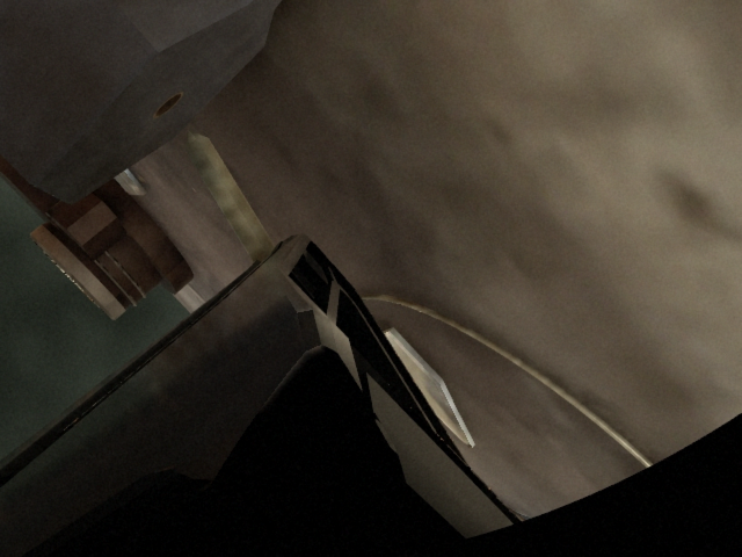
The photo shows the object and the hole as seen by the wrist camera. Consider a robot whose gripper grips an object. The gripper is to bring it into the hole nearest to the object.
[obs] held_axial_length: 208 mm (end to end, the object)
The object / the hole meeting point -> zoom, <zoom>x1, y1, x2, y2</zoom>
<zoom>90, 60, 320, 290</zoom>
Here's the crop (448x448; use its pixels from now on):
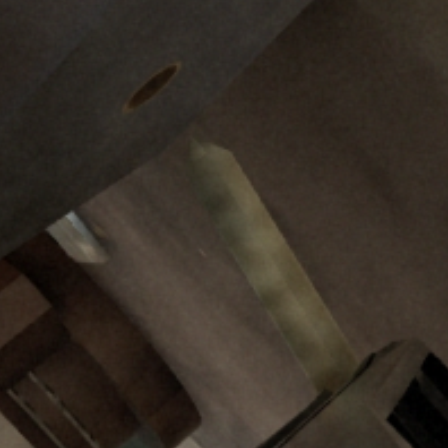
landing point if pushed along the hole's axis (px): (160, 102)
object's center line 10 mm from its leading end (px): (253, 238)

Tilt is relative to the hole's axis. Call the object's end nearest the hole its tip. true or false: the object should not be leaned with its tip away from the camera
true

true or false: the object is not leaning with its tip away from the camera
false
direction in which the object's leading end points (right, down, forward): [-0.53, -0.84, 0.14]
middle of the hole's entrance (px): (152, 87)

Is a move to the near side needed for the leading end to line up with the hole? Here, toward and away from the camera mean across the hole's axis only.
yes

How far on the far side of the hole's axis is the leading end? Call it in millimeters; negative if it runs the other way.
6.0
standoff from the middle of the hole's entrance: 3.2 mm

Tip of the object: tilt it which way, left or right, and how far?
10° to the left

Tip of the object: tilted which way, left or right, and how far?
10° to the right
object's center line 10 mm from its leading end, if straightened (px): (278, 232)
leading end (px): (189, 134)
